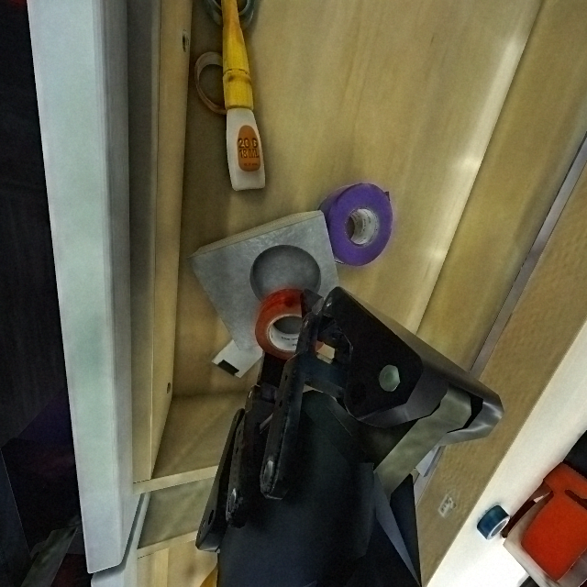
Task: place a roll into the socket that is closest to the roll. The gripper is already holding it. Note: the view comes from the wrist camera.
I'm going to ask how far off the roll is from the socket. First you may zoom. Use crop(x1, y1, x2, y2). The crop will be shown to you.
crop(220, 180, 440, 400)
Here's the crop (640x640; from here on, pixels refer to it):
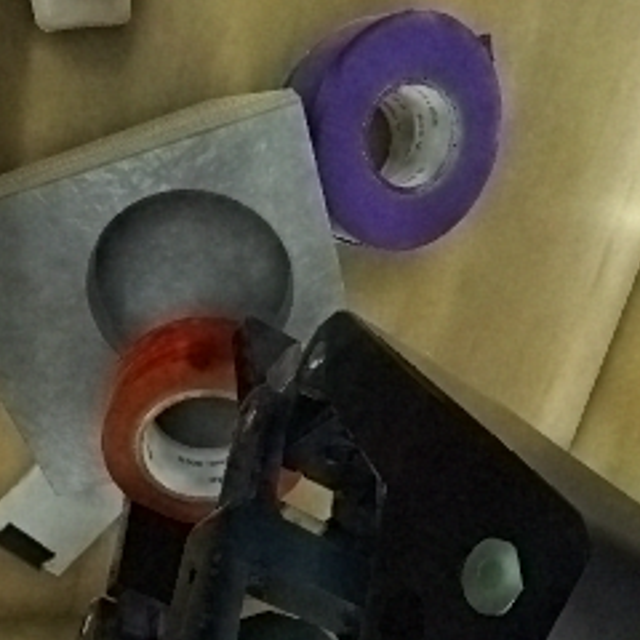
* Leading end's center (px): x=207, y=401
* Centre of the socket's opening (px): x=189, y=293
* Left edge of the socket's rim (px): x=83, y=287
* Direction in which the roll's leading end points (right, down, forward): [0.00, -0.49, 0.87]
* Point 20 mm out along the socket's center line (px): x=185, y=330
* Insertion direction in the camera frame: [0.01, -0.47, 0.88]
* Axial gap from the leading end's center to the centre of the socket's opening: 5 mm
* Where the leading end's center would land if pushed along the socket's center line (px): x=207, y=391
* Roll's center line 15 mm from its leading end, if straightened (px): x=206, y=436
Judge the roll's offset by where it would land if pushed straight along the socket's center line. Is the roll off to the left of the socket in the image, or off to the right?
It's off to the right.
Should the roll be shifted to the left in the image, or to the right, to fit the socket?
It should be shifted to the left.
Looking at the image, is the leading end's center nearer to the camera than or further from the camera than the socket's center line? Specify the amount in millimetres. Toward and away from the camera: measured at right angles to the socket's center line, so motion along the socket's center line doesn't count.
Further, 29 mm
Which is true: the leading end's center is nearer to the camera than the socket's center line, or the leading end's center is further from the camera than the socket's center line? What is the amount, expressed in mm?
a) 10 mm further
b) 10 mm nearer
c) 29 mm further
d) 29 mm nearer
c
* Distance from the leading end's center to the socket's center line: 30 mm
